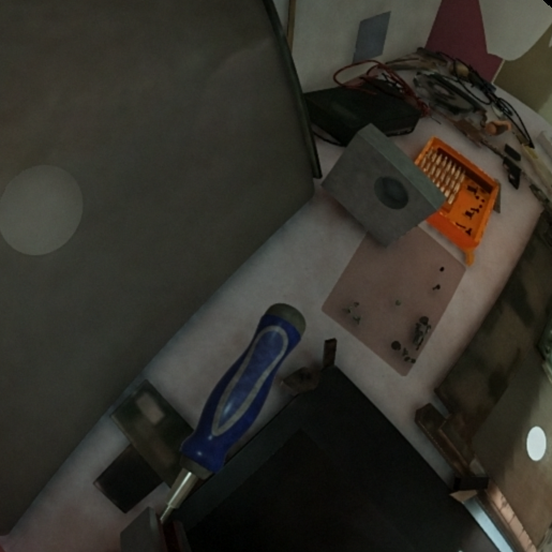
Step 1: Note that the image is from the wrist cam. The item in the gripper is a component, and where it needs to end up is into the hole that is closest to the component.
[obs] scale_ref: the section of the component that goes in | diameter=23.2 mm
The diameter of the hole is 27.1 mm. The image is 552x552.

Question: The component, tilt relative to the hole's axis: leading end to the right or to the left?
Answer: Left
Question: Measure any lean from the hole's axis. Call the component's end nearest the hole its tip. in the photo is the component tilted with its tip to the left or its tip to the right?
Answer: left
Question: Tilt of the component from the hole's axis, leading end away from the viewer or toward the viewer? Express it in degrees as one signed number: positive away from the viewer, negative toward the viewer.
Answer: 7
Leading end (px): [291, 311]
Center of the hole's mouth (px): [390, 192]
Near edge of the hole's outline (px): [400, 182]
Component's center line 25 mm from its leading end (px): [268, 349]
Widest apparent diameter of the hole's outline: 39 px
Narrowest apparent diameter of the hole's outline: 28 px
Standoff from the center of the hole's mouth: 0.123 m
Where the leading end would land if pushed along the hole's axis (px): [397, 198]
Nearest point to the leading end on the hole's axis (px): [283, 304]
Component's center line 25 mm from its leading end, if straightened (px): [260, 345]
